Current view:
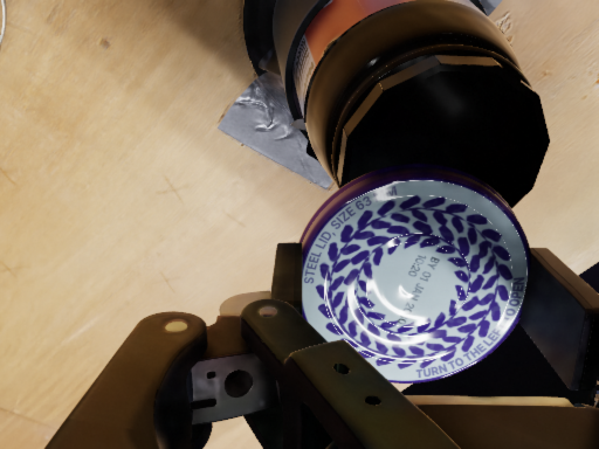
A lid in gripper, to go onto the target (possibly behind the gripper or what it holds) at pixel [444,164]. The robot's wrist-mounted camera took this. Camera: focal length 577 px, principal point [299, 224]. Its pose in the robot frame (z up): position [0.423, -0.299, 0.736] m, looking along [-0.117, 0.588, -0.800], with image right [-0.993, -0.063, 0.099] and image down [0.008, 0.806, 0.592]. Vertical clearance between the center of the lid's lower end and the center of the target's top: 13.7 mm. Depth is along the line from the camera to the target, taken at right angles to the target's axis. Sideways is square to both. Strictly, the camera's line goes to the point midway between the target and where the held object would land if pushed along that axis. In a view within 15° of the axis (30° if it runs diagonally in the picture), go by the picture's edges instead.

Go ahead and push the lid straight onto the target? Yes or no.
No. Swing the lid's tail end 15 degrees away from the camera, pivoting on its leading end. Shift the lid 22.2 mm right and 20.3 mm toward the camera. Then guide it straight on.

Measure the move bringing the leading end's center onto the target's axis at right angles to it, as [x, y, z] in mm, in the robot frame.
[-8.8, -28.7, 0.0]

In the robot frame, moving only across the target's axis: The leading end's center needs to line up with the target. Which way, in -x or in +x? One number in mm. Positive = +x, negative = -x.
-8.8

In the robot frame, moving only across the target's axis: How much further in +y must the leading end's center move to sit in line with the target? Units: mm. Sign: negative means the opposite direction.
-28.7

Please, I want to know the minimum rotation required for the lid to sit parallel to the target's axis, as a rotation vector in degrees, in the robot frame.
[-14, -6, 0]

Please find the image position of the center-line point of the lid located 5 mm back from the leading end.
[412, 282]

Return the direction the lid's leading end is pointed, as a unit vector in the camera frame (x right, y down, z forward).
[0.00, -0.38, 0.93]

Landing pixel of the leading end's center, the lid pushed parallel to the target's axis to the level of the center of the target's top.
[397, 244]
